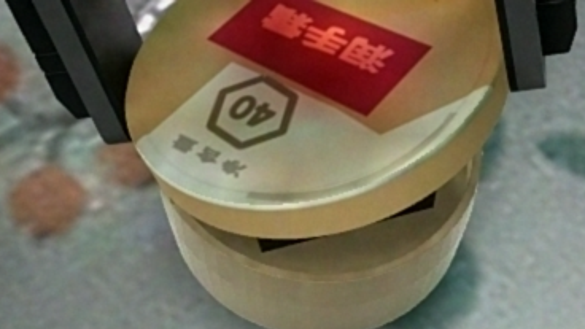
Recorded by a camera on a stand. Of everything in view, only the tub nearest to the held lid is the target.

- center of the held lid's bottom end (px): [325, 94]
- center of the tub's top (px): [320, 137]
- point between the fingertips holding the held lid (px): [329, 98]
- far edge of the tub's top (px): [323, 5]
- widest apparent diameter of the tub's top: 328 px
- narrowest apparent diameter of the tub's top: 270 px
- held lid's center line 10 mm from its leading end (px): [310, 54]
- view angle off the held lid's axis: 50 degrees
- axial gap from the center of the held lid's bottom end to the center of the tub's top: 13 mm
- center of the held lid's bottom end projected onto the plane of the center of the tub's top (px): [323, 135]

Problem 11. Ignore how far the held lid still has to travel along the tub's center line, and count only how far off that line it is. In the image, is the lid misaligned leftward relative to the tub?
No

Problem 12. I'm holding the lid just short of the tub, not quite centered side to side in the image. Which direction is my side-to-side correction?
Leftward.

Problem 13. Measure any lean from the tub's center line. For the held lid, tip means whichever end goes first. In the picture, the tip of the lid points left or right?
right

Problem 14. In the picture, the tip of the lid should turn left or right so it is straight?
left

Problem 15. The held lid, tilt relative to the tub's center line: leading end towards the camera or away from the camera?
towards

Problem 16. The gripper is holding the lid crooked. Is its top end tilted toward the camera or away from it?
away
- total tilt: 19 degrees
